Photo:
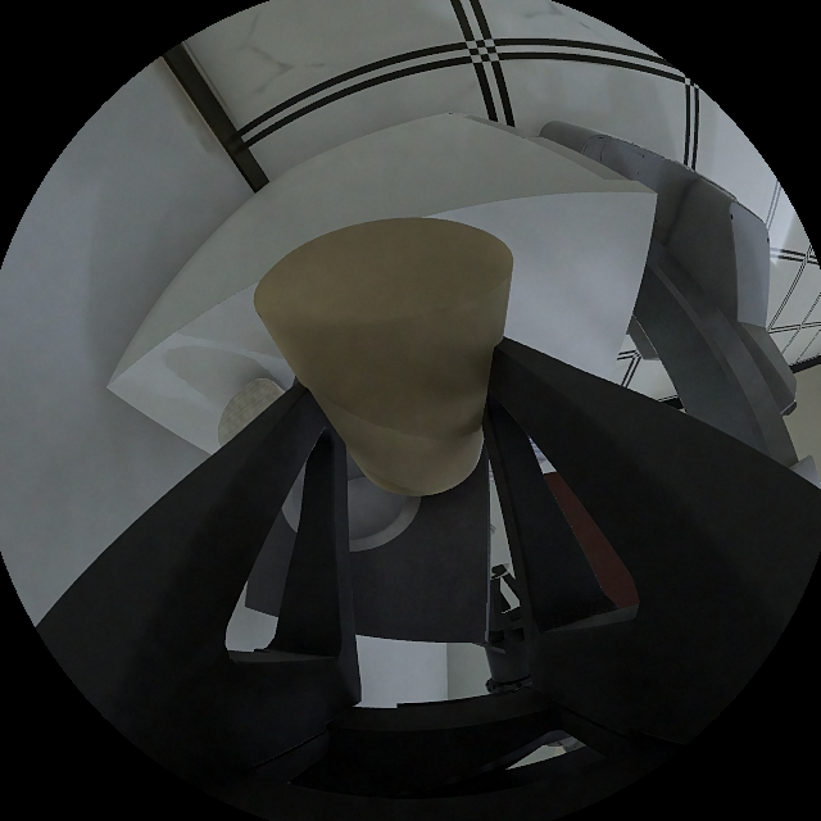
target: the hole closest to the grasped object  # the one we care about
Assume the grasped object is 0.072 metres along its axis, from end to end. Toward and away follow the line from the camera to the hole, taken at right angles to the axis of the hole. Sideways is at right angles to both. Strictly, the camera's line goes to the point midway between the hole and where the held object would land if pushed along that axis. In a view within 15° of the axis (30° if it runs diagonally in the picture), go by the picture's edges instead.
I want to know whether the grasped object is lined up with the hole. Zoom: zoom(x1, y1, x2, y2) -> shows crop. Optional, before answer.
zoom(220, 110, 700, 590)
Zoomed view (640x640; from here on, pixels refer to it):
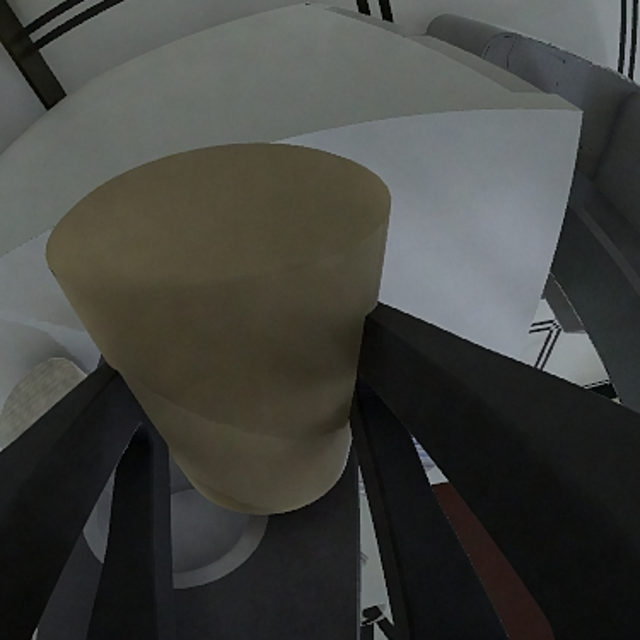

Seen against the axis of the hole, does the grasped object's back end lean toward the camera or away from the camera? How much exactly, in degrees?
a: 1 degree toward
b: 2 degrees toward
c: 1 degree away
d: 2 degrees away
d

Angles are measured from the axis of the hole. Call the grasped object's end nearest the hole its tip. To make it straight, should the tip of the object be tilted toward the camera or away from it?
The tip should be tilted 2° away from the camera.
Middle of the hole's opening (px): [169, 509]
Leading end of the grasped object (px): [265, 452]
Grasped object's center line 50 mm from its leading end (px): [236, 314]
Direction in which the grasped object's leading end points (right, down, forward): [0.11, 0.53, 0.84]
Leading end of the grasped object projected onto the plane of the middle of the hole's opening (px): [266, 464]
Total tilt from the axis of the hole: 2 degrees
